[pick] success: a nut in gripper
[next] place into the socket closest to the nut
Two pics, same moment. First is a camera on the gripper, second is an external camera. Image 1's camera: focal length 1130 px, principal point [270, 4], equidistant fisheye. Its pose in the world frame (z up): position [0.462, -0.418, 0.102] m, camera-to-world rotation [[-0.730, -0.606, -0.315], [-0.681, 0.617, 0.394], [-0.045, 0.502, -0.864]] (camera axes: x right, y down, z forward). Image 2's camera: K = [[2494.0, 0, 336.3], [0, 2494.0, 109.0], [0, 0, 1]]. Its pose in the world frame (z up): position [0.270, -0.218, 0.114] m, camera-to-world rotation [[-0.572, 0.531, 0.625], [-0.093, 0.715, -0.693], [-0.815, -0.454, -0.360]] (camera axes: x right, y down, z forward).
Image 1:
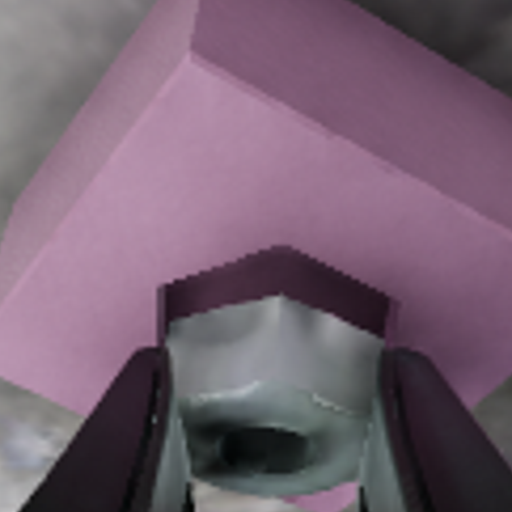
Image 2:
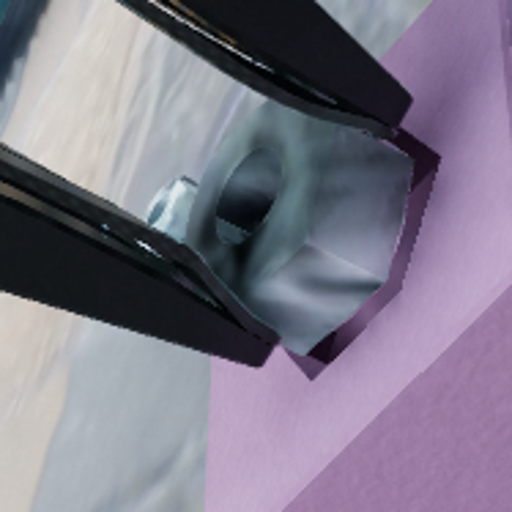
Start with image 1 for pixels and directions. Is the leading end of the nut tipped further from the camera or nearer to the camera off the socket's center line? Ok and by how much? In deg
Nearer, 8°

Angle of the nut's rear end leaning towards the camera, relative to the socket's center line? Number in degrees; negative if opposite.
-8

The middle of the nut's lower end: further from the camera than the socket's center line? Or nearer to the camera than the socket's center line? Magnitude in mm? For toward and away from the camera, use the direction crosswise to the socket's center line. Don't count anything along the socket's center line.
0 mm
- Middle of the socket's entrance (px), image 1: [274, 343]
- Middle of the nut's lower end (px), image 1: [273, 357]
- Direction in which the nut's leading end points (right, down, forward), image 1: [0.06, -0.62, 0.78]
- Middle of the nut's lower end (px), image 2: [339, 240]
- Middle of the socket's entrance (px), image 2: [354, 248]
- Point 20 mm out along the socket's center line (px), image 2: [159, 144]
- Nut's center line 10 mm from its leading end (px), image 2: [248, 195]
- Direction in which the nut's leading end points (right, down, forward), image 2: [0.77, 0.41, 0.49]
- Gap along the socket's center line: 2 mm
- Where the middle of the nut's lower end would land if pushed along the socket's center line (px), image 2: [355, 249]
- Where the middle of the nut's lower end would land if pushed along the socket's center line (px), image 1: [274, 345]

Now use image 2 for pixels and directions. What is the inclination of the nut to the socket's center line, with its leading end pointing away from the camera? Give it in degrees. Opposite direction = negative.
8

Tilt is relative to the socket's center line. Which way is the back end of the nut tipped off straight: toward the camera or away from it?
The back end is tipped toward the camera.
